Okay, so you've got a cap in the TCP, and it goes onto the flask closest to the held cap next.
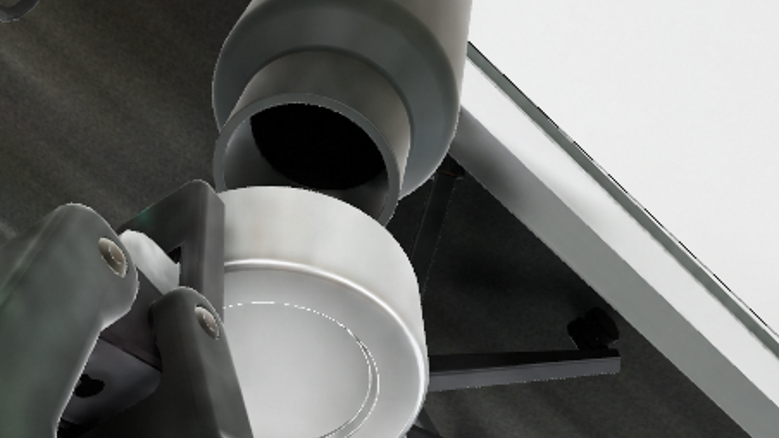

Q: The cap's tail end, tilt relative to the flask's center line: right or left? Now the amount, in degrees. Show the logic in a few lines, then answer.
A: Leading end at (273, 303)
20 mm back along its center line: (268, 377)
If it were straight, that would be at (248, 372)
The difference has a component of 20.4 px right
At about 5.62 px/mm, that's 20.4 / 5.62 = 3.6 mm
Its tail end leans asin(3.6 / 20) = 10° that way, so its leading end points left
Final answer: Right, 10 deg
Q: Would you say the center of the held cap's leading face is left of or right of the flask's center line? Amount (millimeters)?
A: Right, 2.9 mm
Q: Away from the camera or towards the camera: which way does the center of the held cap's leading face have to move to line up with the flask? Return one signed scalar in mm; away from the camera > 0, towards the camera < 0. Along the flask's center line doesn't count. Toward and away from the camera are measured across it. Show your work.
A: Leading end at (273, 303), flask at (304, 179)
Gap along the axis ≈ 58.3 mm
Pushed straight on, it lands at (324, 157)
Its miss has a component of 27.8 px towards the camera
Scale that way ≈ 3.38 px/mm
Offset = 27.8 / 3.38 = 8.2 mm
Final answer: 8.2
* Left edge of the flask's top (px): (214, 146)
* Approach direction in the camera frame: [0.24, -0.51, 0.82]
